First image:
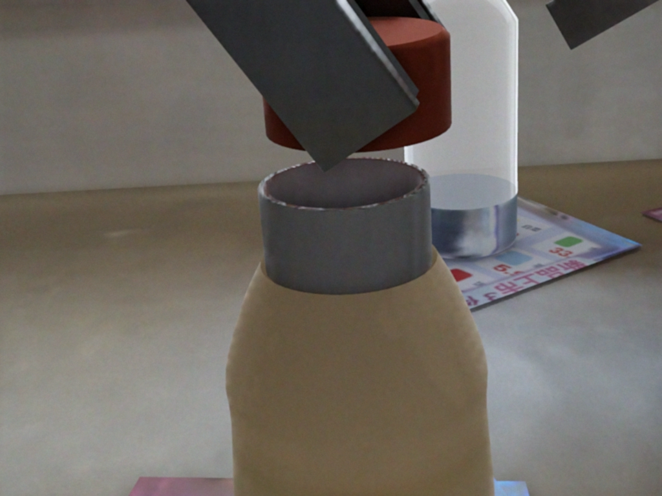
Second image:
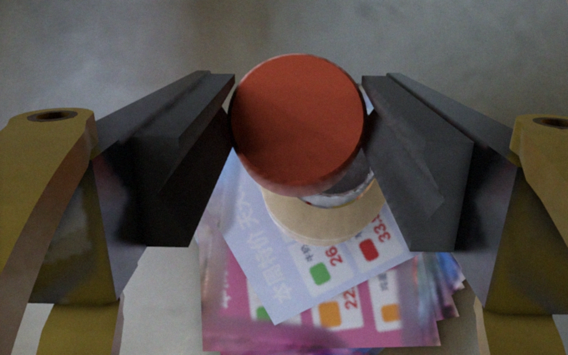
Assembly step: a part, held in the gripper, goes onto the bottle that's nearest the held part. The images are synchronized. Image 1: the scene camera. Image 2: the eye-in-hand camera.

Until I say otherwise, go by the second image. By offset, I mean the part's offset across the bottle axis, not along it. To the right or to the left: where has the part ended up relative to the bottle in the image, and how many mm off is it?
To the left, 12 mm

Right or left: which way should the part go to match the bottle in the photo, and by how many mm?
Right, 12 mm

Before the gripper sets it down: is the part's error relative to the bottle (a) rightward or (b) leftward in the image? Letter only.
b
